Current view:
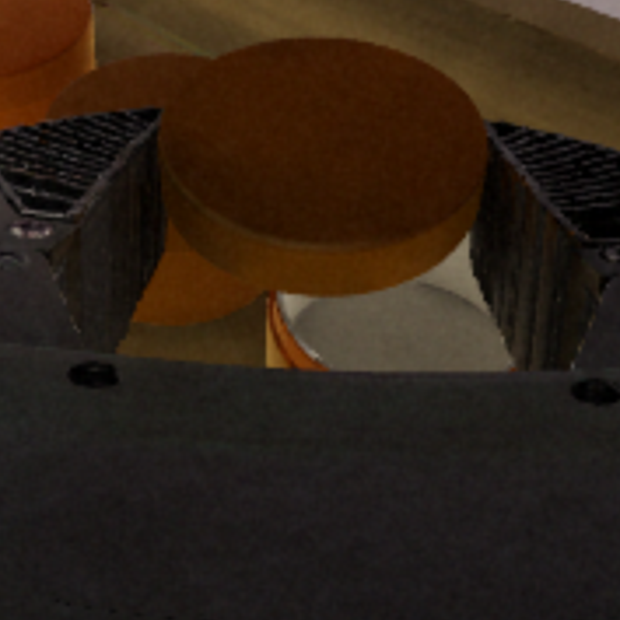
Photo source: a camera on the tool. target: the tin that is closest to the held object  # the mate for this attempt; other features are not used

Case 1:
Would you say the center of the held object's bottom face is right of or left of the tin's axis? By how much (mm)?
17.8 mm left
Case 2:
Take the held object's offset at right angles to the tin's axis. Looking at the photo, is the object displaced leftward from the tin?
Yes
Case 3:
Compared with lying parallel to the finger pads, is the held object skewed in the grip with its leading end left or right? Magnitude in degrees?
0°
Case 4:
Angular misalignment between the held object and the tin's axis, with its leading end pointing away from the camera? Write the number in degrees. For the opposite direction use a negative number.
0
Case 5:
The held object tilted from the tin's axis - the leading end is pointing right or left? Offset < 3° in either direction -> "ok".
ok
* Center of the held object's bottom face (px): (321,178)
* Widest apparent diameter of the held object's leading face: 319 px
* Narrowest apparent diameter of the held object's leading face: 213 px
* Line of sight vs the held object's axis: 47°
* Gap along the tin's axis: 25.6 mm
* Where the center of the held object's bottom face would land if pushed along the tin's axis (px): (313,280)
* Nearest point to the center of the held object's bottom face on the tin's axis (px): (430,183)
